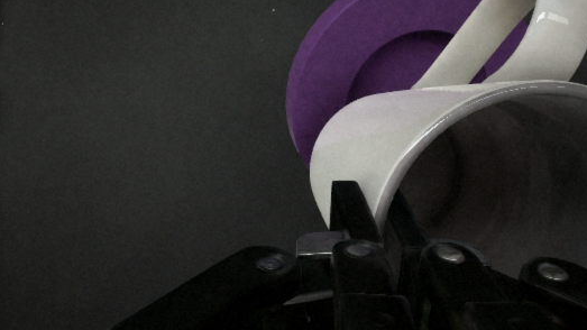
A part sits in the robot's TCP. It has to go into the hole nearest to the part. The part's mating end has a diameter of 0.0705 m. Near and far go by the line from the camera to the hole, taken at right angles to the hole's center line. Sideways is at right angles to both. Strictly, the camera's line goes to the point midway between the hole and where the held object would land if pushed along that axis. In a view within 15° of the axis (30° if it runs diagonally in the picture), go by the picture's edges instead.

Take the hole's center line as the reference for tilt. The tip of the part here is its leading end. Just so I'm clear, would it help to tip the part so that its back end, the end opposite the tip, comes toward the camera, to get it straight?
No
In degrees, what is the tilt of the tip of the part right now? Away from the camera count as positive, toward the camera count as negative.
+17°
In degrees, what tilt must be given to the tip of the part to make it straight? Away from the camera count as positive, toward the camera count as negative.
-17°
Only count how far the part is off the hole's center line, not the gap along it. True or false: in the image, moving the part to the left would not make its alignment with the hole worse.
False
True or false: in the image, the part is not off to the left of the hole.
False
